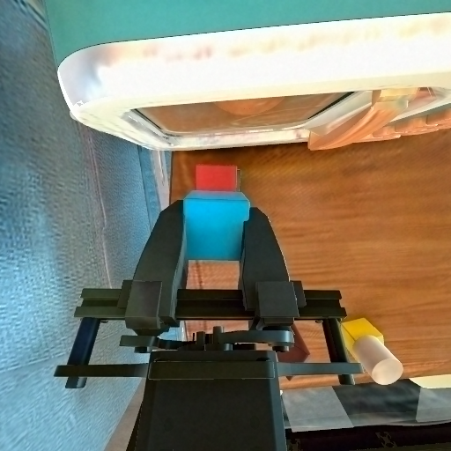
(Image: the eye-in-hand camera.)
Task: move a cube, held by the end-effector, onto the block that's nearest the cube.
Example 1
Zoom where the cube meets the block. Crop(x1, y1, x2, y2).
crop(140, 110, 290, 260)
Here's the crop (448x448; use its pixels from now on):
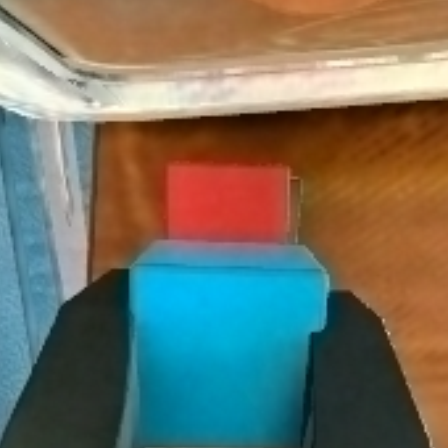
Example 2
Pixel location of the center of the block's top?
(225, 291)
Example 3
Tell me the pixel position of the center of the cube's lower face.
(227, 318)
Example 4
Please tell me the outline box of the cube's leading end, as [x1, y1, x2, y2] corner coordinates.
[151, 239, 307, 391]
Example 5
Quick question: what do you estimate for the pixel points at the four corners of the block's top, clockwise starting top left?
(162, 162), (290, 165), (283, 409), (165, 408)
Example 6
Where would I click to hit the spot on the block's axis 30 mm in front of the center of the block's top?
(225, 313)
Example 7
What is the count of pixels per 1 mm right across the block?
4.1
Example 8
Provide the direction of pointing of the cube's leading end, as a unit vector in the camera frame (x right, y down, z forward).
[-0.04, -0.28, 0.96]
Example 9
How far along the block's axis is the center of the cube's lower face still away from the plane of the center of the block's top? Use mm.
Unclear from nearly end-on: roughly 28 to 45 mm. A side view would settle it.
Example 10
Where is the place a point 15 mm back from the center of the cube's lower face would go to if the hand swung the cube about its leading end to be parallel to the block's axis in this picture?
(227, 334)
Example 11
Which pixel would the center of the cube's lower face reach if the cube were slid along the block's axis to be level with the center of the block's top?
(227, 292)
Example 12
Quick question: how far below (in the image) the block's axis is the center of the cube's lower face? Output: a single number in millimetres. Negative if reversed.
0.2
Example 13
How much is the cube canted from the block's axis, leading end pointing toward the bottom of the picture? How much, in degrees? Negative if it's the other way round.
-3
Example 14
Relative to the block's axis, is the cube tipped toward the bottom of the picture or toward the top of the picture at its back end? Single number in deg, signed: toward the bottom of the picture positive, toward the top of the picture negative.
3
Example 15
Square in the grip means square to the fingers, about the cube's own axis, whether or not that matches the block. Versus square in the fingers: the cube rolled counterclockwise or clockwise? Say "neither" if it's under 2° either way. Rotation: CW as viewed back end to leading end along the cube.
neither
